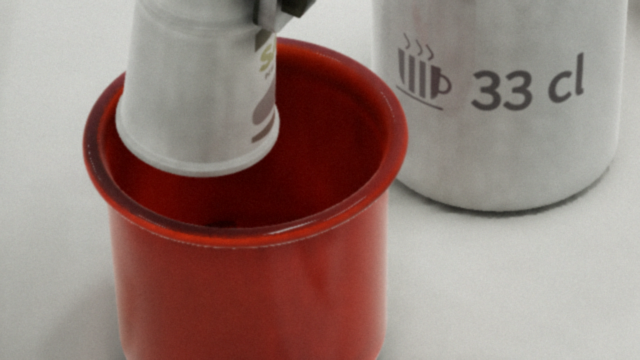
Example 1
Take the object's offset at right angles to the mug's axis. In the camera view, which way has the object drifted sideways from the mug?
To the left

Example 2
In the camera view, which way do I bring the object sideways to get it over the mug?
To the right

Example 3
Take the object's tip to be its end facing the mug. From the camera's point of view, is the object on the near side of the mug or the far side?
The near side.

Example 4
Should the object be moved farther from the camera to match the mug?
Yes

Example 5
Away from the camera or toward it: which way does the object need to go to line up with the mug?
away

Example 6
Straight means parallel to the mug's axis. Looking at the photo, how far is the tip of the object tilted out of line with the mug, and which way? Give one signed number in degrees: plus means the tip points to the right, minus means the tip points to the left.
-6.3°

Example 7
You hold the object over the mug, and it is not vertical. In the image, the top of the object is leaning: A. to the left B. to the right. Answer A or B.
B

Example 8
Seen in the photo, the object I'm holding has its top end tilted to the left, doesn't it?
No

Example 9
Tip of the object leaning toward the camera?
No

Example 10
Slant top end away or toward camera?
away
